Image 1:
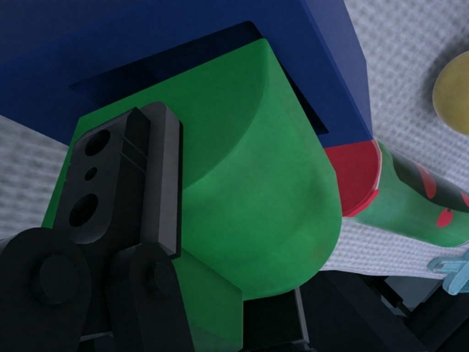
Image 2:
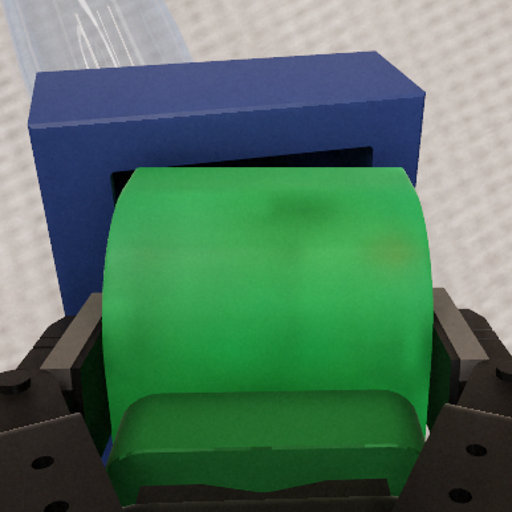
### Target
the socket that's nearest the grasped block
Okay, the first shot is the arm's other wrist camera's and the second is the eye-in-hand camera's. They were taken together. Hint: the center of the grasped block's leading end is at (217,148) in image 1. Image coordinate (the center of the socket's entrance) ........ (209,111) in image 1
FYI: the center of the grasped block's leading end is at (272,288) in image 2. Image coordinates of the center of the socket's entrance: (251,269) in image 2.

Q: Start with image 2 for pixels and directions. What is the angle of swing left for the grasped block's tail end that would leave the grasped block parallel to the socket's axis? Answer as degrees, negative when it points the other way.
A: -10

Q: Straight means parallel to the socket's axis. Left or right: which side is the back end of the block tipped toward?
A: Left

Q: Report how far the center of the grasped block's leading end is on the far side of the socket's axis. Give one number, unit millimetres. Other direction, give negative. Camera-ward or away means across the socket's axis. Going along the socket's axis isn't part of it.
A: -2

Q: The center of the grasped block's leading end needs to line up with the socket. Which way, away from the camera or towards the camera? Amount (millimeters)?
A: 2 mm away

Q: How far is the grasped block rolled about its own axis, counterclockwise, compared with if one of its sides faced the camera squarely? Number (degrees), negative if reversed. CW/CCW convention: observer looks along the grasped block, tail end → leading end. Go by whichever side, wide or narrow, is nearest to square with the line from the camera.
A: 1

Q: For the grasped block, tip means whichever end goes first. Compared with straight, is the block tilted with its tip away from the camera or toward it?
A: It's tilted with its tip away from the camera.

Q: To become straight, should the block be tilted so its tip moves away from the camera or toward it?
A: It should be tilted so its tip moves toward the camera.

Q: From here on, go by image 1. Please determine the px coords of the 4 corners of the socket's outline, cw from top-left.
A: (66,86), (250,19), (329,133), (187,159)

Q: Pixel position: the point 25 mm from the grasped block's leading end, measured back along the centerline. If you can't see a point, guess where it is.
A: (213,214)

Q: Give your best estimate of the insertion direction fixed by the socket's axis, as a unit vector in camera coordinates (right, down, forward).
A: [0.04, -0.94, 0.35]

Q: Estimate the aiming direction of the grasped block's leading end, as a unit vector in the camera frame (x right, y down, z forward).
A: [0.02, -0.81, 0.59]

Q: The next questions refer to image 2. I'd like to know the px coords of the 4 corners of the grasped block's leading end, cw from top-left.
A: (134,167), (404,167), (390,392), (153,396)

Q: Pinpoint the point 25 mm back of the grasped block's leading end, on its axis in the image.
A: (271,342)

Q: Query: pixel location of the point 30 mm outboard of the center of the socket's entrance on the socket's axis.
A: (277,342)

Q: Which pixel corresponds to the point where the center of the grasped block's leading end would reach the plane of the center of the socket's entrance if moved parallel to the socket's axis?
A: (260,259)

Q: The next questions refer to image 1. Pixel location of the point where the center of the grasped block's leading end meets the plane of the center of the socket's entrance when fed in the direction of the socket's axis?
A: (219,113)
